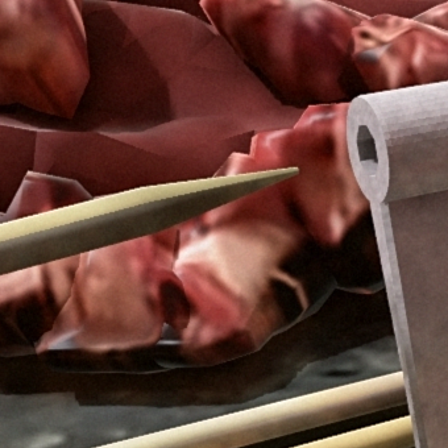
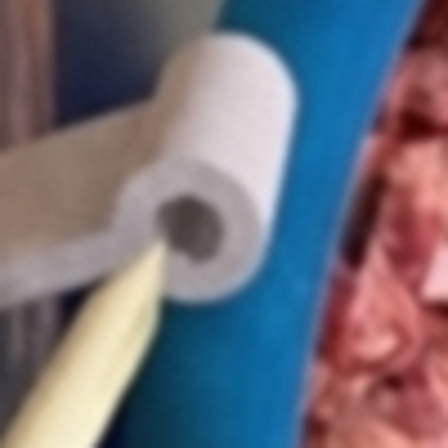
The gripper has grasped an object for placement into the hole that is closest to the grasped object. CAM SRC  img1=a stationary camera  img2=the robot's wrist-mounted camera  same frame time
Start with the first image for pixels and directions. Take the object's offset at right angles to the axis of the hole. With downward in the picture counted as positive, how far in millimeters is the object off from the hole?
+0.7 mm
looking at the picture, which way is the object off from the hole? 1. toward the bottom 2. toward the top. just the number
1
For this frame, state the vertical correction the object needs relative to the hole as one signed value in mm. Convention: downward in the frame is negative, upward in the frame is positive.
+0.7 mm
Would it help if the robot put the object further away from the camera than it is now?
No
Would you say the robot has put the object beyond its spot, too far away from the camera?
Yes
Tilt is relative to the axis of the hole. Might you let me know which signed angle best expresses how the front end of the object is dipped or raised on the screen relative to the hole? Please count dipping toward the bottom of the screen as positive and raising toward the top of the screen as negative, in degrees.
-4°
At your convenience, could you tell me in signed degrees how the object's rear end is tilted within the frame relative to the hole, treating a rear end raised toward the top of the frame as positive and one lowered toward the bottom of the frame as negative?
-4°
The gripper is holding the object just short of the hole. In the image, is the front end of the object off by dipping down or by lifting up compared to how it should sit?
up
